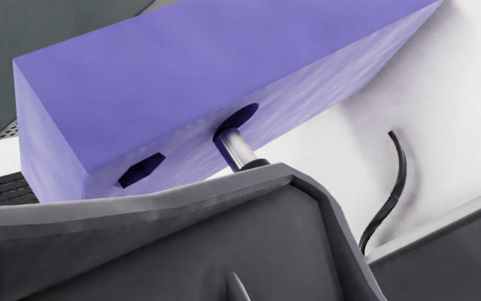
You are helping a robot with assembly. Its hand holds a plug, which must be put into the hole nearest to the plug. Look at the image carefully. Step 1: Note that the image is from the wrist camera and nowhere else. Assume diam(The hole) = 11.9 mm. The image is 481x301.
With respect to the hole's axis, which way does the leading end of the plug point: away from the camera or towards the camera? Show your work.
If it were straight, the plug would be seen about 76° from end-on
It's seen about 63° from end-on
Its back end leans 76 - 63 = 13° towards the camera, so its leading end points away from the camera
Answer: Away

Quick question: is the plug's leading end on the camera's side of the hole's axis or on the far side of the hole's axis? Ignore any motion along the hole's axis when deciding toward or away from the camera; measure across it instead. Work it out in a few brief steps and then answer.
Leading end at (223, 132), hole at (236, 121)
Gap along the axis ≈ 1.6 mm
Pushed straight in, it lands at (218, 126)
Its miss has a component of 5.6 px towards the camera
Scale that way ≈ 1.25 px/mm
Offset = 5.6 / 1.25 = 4.5 mm
Answer: Camera's side

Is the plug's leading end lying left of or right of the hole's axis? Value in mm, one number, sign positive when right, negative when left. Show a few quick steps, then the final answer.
Leading end at (223, 132), hole at (236, 121)
Gap along the axis ≈ 1.6 mm
Pushed straight in, it lands at (218, 126)
Its miss has a component of 17.3 px left
Scale that way ≈ 4.84 px/mm
Offset = 17.3 / 4.84 = 3.6 mm
Answer: -3.6

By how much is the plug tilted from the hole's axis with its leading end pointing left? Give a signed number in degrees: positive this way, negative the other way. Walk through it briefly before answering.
Leading end at (223, 132)
10 mm back along its center line: (249, 170)
If it were straight, that would be at (252, 172)
The difference has a component of 1.2 px left
At about 5.1 px/mm, that's 1.2 / 5.1 = 0.2 mm
Its back end leans asin(0.2 / 10) = 1° that way, so its leading end points right
Answer: -1
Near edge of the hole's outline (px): (232, 114)
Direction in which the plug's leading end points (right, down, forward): [-0.52, -0.75, 0.42]
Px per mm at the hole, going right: 4.7
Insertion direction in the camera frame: [-0.58, -0.79, 0.20]
